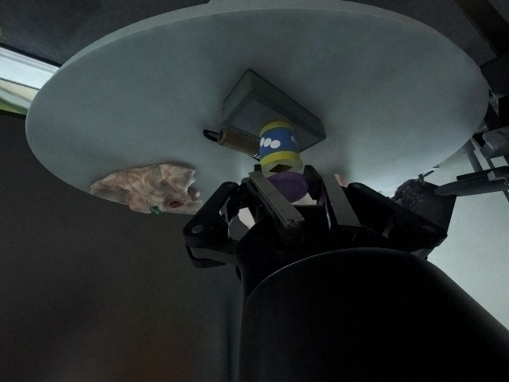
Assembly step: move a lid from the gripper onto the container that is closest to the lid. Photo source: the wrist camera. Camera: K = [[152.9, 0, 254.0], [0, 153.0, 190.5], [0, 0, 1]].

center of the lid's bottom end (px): (283, 188)
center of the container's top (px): (280, 169)
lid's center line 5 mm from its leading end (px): (283, 191)
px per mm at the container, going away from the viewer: 0.4
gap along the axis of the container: 22 mm
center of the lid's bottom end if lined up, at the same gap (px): (282, 188)
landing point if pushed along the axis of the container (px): (280, 168)

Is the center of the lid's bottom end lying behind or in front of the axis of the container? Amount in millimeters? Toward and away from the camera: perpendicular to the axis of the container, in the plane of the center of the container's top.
Can't tell exactly from this view: somewhere between 5 mm in front and 7 mm behind. A closer look or another angle would help.

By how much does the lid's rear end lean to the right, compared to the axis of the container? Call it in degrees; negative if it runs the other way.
+3

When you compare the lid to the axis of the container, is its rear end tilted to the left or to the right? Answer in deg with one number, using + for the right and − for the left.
+3

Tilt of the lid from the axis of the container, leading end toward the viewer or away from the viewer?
away

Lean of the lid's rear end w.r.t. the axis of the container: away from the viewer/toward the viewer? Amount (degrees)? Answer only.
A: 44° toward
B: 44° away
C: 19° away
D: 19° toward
D
